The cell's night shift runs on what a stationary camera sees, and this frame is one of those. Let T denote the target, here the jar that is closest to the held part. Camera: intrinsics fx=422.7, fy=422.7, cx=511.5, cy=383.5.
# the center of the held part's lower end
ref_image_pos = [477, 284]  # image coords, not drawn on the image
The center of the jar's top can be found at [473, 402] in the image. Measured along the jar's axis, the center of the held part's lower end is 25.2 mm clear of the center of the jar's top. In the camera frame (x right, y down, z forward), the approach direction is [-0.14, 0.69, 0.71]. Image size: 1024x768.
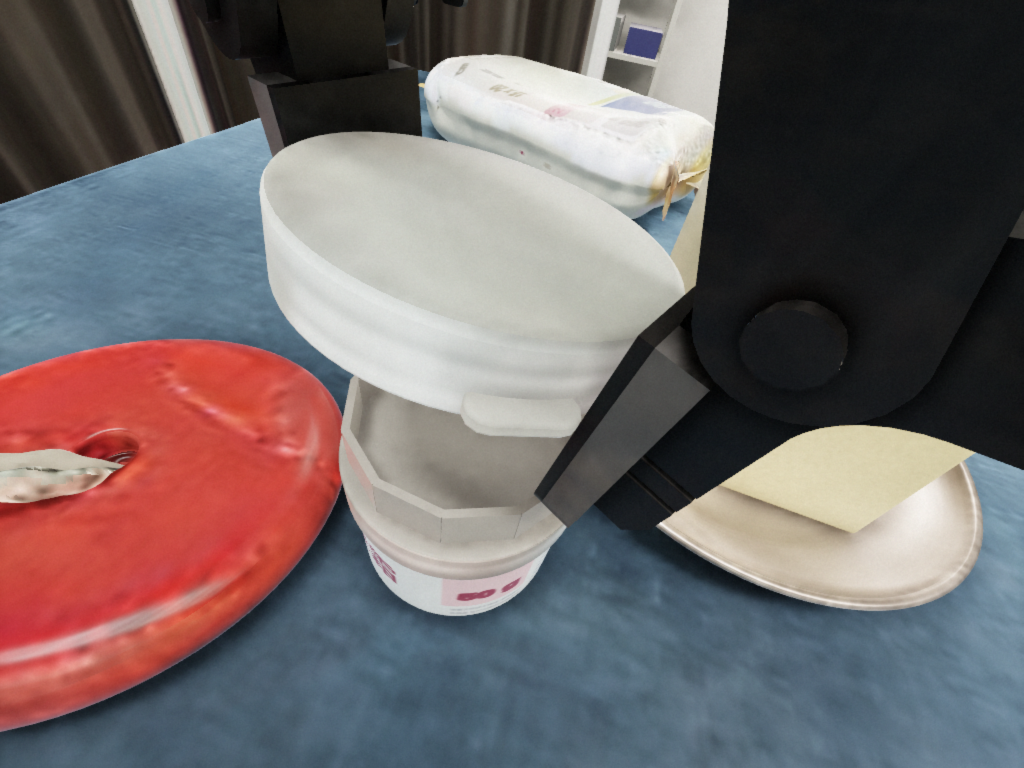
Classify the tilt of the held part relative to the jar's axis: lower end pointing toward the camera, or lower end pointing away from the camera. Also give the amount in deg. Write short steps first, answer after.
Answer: If it were straight, the held part would be seen about 57° from end-on
It's seen about 61° from end-on
Its tail end leans 61 - 57 = 4° away from the camera, so its lower end points toward the camera
=> 4 deg toward
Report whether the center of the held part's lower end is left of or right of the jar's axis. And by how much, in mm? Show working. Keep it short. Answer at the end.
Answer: Lower end at [477, 284], jar at [473, 402]
Gap along the axis ≈ 25.2 mm
Pushed straight on, it lands at [466, 400]
Its miss has a component of 6.6 px left
Scale that way ≈ 5.4 px/mm
Offset = 6.6 / 5.4 = 1.2 mm
=> 1.2 mm left
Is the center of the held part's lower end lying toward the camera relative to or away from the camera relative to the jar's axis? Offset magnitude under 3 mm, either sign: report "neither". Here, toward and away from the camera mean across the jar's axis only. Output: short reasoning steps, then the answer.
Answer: Lower end at [477, 284], jar at [473, 402]
Gap along the axis ≈ 25.2 mm
Pushed straight on, it lands at [466, 400]
Its miss has a component of 1.0 px away from the camera
Scale that way ≈ 4.02 px/mm
Offset = 1.0 / 4.02 = 0.2 mm
=> neither
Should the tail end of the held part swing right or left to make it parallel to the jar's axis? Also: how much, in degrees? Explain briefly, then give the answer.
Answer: Lower end at [477, 284]
10 mm back along its center line: [495, 217]
If it were straight, that would be at [484, 216]
The difference has a component of 11.5 px right
At about 7.87 px/mm, that's 11.5 / 7.87 = 1.5 mm
Its tail end leans asin(1.5 / 10) = 9° that way, so its lower end points left
=> 9 deg left
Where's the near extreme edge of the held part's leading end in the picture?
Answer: [464, 417]
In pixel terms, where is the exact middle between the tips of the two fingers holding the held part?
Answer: [472, 362]
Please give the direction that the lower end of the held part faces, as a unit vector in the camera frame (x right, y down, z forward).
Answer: [-0.28, 0.71, 0.65]
